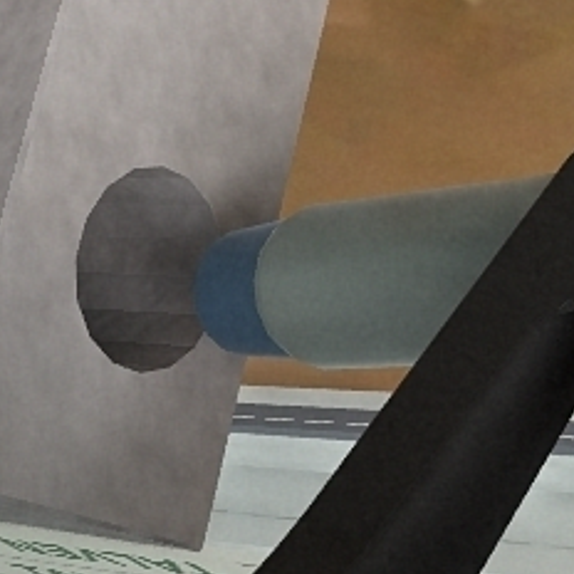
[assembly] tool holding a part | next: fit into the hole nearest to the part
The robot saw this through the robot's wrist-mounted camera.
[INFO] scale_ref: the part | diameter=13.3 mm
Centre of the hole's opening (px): (152, 268)
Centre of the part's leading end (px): (245, 292)
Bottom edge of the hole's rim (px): (145, 373)
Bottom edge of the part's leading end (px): (244, 357)
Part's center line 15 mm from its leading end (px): (359, 282)
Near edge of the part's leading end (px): (192, 291)
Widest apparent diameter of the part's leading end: 127 px
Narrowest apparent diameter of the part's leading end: 101 px
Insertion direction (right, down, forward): [-0.82, 0.03, 0.56]
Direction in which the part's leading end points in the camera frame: [-0.70, 0.13, 0.70]
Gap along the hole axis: 9.0 mm
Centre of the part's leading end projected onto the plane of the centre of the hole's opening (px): (169, 288)

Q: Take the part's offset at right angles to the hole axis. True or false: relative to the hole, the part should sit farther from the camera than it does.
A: False

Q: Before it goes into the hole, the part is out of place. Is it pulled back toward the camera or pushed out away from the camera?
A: Pushed out

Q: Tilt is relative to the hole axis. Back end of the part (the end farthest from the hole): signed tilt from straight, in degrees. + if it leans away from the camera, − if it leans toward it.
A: -11°

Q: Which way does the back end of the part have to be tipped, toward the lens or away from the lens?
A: Away from the lens

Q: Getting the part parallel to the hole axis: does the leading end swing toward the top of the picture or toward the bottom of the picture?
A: Up

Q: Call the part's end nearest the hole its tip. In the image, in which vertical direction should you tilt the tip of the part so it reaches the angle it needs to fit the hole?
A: Up
